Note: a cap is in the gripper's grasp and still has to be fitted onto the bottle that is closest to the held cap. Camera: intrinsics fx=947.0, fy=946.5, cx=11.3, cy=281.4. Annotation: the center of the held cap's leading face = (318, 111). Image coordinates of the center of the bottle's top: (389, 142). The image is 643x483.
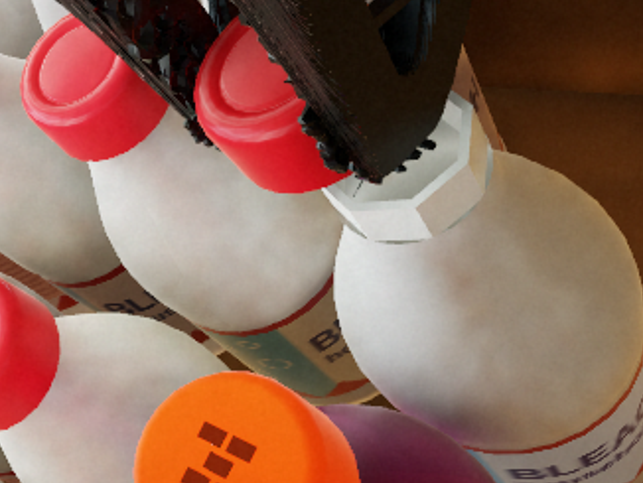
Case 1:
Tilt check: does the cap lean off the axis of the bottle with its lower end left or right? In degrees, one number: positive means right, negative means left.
5
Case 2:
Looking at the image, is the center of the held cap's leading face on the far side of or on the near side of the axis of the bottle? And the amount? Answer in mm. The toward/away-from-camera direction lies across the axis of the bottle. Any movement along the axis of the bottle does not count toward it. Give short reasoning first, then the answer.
Lower end at (318, 111), bottle at (389, 142)
Gap along the axis ≈ 3.1 mm
Pushed straight on, it lands at (325, 120)
Its miss has a component of 50.9 px to the far side
Scale that way ≈ 5.35 px/mm
Offset = 50.9 / 5.35 = 9.5 mm
Answer: 9.5 mm to the far side
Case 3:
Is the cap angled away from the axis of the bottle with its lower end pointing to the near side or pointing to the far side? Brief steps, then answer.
If it were straight, the cap would be seen about 37° from end-on
It's seen about 46° from end-on
Its top leans 46 - 37 = 9° to the far side, so its lower end points to the near side
Answer: near side
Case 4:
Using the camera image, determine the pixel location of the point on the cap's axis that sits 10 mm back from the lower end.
(287, 74)
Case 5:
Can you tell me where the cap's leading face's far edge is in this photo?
(287, 56)
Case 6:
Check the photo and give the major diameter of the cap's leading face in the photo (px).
202
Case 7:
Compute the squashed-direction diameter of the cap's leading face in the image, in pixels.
133
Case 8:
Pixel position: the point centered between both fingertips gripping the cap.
(317, 140)
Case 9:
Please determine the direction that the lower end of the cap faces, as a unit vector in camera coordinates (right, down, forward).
[0.66, 0.43, 0.61]
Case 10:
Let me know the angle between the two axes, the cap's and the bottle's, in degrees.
10
